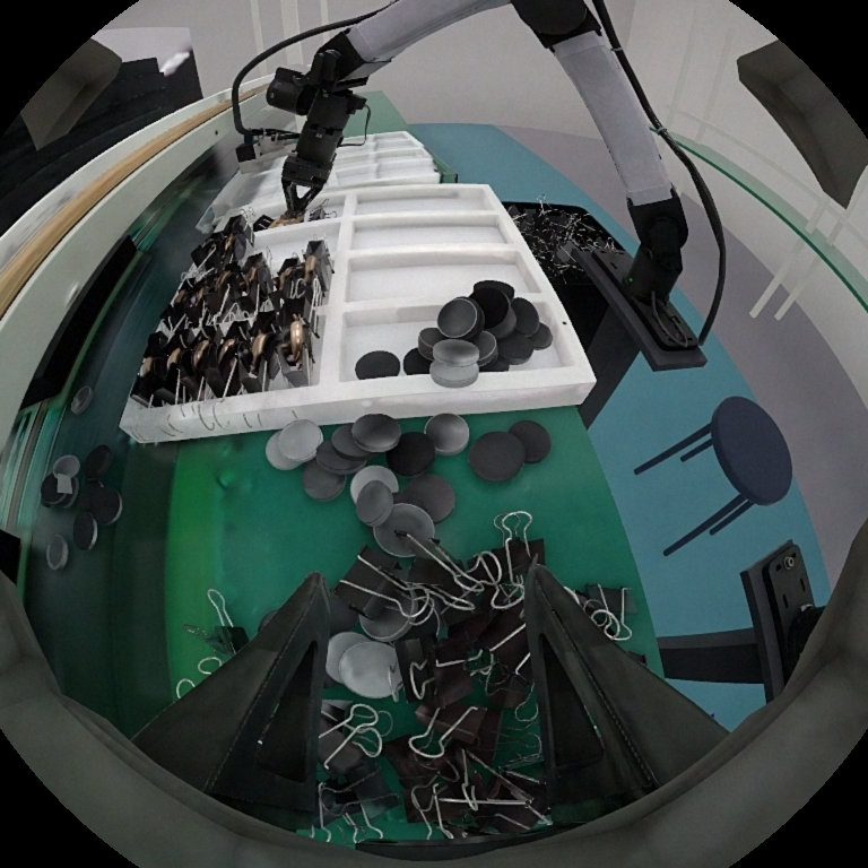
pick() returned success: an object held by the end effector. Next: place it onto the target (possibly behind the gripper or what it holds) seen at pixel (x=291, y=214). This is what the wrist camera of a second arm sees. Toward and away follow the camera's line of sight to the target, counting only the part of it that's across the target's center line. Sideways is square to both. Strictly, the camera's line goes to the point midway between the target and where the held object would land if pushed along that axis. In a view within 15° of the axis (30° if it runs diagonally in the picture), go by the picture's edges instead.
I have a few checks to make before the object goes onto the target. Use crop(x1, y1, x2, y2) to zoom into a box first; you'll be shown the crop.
crop(230, 140, 350, 260)
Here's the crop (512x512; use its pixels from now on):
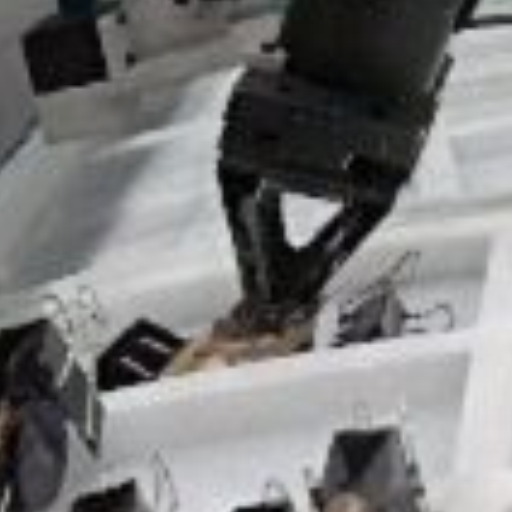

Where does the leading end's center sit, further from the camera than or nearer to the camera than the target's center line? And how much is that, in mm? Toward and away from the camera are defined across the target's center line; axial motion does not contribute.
Unclear from this view: probably between 22.0 mm nearer and 1.0 mm nearer. I'd look again from closer, or from another side.
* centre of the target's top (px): (260, 319)

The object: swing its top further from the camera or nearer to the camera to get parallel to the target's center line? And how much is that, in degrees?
0°
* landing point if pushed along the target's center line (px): (280, 321)
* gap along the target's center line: 2.0 mm
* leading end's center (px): (279, 316)
